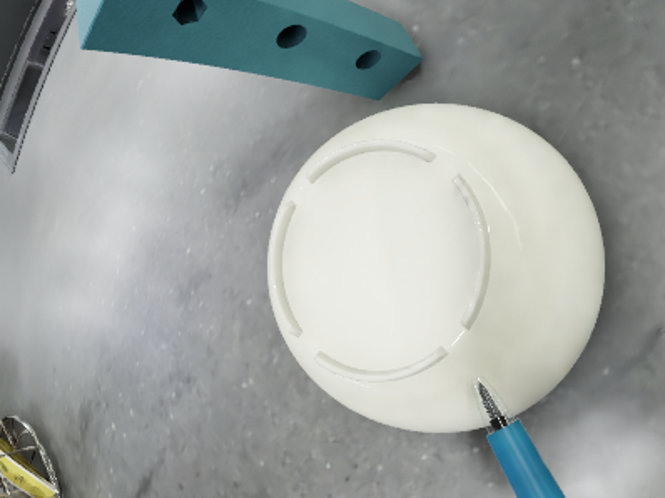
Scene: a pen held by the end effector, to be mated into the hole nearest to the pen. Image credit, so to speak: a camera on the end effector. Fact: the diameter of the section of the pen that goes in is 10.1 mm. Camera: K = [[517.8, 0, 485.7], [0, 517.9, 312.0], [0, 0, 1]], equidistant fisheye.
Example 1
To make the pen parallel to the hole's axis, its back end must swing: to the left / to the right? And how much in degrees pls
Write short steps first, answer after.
Leading end at [476, 378]
30 mm back along its center line: [529, 478]
If it were straight, that would be at [530, 476]
The difference has a component of 1.5 px to the left
At about 3.78 px/mm, that's 1.5 / 3.78 = 0.4 mm
Its back end leans asin(0.4 / 30) = 1° that way, so its leading end points to the right
So: Right, 1°

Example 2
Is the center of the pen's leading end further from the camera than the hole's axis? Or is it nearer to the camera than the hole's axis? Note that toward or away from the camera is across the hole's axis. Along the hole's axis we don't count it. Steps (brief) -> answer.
Leading end at [476, 378], hole at [291, 36]
Gap along the axis ≈ 123.7 mm
Pushed straight in, it lands at [298, 37]
Its miss has a component of 3.8 px further from the camera
Scale that way ≈ 1.9 px/mm
Offset = 3.8 / 1.9 = 2.0 mm
So: Further

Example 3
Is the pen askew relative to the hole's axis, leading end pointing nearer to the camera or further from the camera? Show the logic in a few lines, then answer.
If it were straight, the pen would be seen about 91° from end-on
It's seen about 87° from end-on
Its back end leans 91 - 87 = 4° nearer to the camera, so its leading end points further from the camera
So: Further
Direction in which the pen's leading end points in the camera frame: [-0.47, -0.87, 0.16]
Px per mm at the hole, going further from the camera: 1.9
